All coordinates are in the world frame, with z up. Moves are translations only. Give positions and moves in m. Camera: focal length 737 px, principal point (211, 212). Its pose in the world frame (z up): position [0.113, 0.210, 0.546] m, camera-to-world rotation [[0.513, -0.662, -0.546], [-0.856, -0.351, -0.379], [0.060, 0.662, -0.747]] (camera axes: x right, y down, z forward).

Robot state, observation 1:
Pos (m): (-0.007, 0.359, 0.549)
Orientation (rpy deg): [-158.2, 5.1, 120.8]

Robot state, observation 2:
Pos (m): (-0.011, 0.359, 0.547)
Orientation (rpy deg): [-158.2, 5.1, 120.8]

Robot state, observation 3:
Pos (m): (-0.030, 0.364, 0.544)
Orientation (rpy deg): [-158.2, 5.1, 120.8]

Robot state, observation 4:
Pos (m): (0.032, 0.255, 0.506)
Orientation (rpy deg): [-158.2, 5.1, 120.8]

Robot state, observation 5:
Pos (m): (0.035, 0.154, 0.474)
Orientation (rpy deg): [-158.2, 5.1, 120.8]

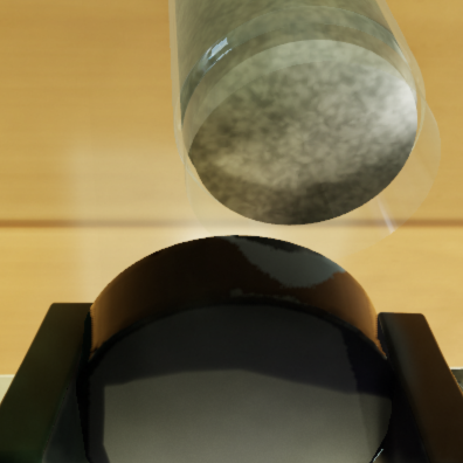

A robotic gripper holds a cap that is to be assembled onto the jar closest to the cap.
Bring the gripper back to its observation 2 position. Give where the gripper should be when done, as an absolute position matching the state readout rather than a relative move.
(-0.011, 0.359, 0.547)
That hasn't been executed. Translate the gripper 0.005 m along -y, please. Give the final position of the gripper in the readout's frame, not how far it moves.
(0.035, 0.149, 0.474)
